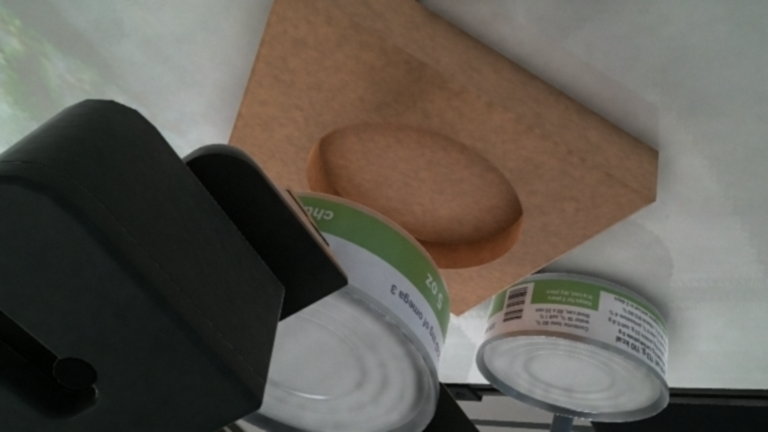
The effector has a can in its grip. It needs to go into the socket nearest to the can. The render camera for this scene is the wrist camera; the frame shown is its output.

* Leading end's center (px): (329, 284)
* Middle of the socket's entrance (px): (410, 204)
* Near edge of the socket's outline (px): (443, 133)
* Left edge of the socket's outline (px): (306, 163)
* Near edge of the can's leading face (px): (359, 200)
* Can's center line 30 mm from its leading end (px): (298, 356)
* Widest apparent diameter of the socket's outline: 226 px
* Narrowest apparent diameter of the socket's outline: 134 px
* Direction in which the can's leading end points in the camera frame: [0.24, -0.62, 0.74]
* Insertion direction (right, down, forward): [0.31, -0.77, 0.56]

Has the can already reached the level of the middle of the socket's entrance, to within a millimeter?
No
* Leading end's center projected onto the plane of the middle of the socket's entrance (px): (371, 188)

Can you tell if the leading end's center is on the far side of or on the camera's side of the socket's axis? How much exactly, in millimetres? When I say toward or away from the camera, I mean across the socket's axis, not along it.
Camera's side, 0.6 mm

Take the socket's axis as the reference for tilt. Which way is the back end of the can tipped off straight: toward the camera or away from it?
The back end is tipped toward the camera.

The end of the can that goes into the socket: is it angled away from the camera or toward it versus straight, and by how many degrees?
Away from the camera, 14°
